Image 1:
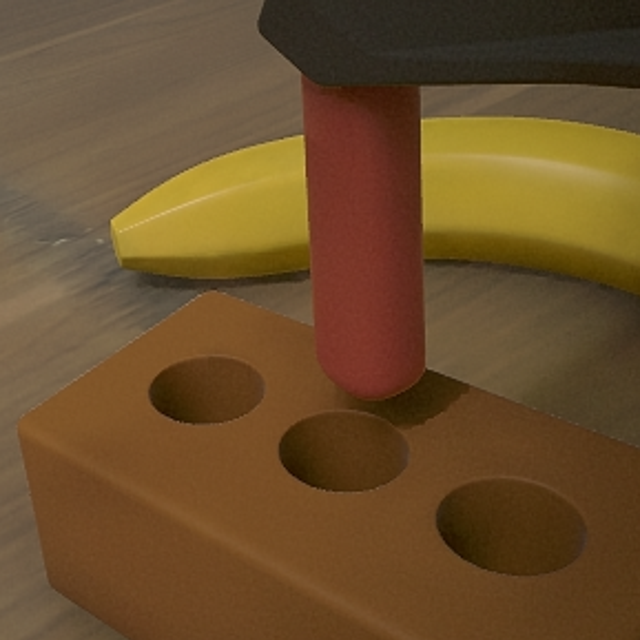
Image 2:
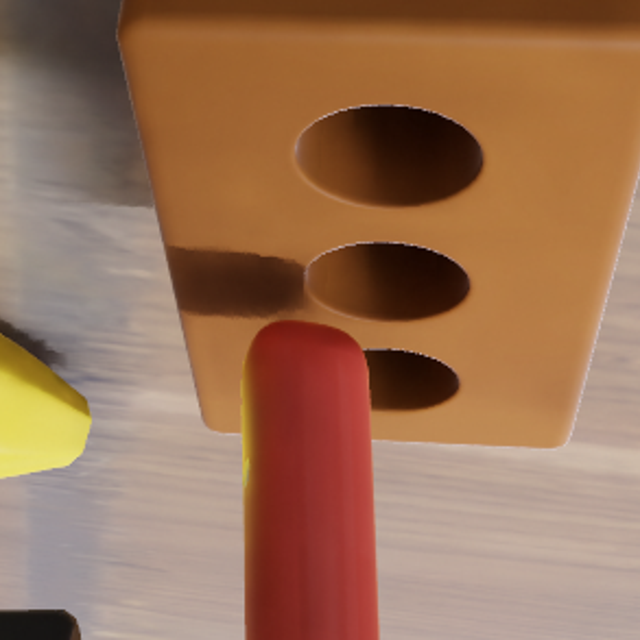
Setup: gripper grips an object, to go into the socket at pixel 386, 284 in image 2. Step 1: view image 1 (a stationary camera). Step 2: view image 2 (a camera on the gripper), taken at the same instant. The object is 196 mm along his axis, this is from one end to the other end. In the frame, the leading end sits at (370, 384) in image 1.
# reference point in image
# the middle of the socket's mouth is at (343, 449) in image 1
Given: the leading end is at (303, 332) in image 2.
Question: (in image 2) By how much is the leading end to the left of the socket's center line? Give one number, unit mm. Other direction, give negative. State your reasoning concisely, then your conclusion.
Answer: Leading end at (303, 332), socket at (386, 284)
Gap along the axis ≈ 6.1 mm
Pushed straight in, it lands at (306, 287)
Its miss has a component of 79.6 px to the left
Scale that way ≈ 8.16 px/mm
Offset = 79.6 / 8.16 = 9.8 mm
So: 9.8
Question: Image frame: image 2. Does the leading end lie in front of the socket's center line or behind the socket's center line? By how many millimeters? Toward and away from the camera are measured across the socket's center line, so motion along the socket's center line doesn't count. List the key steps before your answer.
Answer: Image 2: leading end at (303, 332), socket at (386, 284)
Image 1: leading end at (370, 384), socket at (343, 449)
Let g be the gap along the axis, d the offset away from image 2's camera, and s the offset to the right in image 2
s ≈ -9.8 mm
In image 2 it looks 6.2 mm out along the axis: 0.88 g + 0.48 d + 0.01 s = 6.2
In image 1 it looks 4.1 mm across the axis (right is positive): -0.81 d - 0.59 s = 4.1
Solving: g = 6.0 mm, d = 2.1 mm
So: Behind, 2.1 mm
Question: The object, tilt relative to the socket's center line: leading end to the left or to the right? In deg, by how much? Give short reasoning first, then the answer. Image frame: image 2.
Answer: Leading end at (303, 332)
30 mm back along its center line: (289, 583)
If it were straight, that would be at (286, 584)
The difference has a component of 2.3 px to the right
At about 9.26 px/mm, that's 2.3 / 9.26 = 0.2 mm
Its rear end leans asin(0.2 / 30) = 0° that way
So: 0°
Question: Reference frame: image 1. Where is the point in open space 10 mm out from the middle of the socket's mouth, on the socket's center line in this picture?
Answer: (344, 398)
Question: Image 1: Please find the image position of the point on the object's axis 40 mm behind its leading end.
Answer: (379, 155)
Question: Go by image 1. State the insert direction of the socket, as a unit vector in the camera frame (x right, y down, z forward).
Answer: [0.12, 0.82, 0.56]
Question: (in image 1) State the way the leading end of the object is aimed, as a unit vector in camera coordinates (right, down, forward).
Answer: [0.11, 0.81, 0.58]
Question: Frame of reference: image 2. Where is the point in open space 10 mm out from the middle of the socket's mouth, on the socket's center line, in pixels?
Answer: (384, 359)
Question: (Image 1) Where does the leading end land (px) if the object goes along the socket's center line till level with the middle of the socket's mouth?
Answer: (369, 414)
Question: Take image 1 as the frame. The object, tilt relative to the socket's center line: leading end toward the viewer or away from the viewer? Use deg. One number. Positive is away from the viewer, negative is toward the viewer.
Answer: 1
